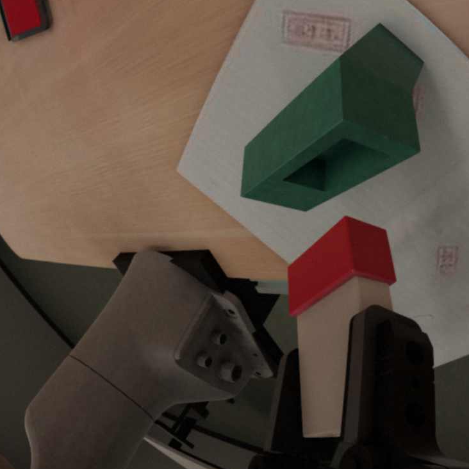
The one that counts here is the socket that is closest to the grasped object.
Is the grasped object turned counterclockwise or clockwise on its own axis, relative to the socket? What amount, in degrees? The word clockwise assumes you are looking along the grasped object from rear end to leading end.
Counterclockwise, 0.2°

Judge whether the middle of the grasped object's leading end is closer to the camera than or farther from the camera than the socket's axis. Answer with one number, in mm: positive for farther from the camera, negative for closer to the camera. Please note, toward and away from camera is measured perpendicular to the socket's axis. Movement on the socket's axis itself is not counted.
0.5

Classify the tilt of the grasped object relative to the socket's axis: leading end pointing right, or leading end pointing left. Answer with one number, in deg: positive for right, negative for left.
-5.1

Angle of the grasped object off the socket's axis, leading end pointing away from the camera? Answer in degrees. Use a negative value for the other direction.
17.7

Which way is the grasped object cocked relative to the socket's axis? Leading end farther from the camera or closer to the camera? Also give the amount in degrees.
Farther, 17.7°

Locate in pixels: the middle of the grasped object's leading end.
(334, 249)

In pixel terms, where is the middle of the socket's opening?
(333, 168)

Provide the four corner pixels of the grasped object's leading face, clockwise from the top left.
(286, 266), (345, 214), (387, 229), (325, 276)

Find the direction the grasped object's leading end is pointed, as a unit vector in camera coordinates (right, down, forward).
[-0.05, -0.77, 0.63]

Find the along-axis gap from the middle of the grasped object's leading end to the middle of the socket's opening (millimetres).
32.4 mm

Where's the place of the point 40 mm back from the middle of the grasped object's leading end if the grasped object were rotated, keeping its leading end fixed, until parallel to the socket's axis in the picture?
(334, 360)

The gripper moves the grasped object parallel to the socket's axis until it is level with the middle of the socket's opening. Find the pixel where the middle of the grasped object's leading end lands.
(333, 169)
